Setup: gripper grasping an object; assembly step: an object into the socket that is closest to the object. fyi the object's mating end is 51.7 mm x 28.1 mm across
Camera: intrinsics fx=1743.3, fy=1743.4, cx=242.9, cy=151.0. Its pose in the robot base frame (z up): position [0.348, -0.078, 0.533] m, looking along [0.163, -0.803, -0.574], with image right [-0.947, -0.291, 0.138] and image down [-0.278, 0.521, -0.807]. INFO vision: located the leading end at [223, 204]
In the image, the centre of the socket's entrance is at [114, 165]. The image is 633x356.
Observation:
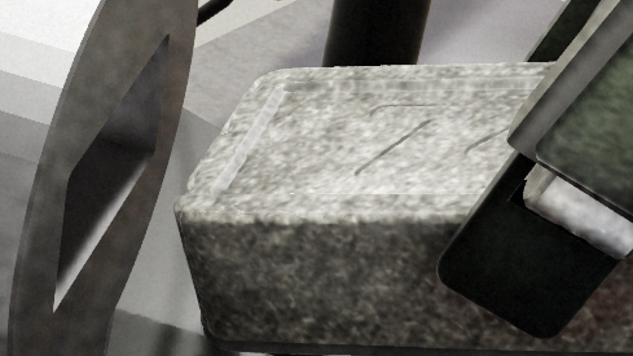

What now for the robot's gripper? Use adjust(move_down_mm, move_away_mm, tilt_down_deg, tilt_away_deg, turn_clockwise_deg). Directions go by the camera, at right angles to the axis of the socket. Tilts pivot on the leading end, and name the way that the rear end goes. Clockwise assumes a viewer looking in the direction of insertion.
adjust(-1.1, -7.0, 15, 15, 1)
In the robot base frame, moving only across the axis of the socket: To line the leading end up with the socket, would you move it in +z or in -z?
+z
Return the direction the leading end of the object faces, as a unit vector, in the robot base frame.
[0.93, -0.04, -0.36]
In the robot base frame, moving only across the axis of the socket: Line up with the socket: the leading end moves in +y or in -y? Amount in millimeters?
5 mm +y
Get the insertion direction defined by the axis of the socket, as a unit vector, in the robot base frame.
[1.00, 0.00, 0.00]
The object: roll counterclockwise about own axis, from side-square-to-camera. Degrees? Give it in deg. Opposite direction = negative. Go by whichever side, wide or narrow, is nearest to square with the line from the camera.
+34
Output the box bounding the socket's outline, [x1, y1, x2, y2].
[52, 28, 171, 314]
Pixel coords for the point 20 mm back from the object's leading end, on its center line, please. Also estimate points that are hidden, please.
[327, 203]
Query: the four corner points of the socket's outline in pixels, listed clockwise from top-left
[171, 28], [154, 153], [52, 314], [66, 179]
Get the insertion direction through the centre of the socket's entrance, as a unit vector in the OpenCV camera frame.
[-0.95, -0.28, 0.16]
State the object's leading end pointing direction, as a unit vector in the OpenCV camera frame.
[-0.92, 0.02, 0.39]
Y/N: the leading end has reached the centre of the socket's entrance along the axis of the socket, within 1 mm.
no
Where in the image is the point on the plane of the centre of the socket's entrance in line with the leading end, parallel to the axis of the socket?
[121, 173]
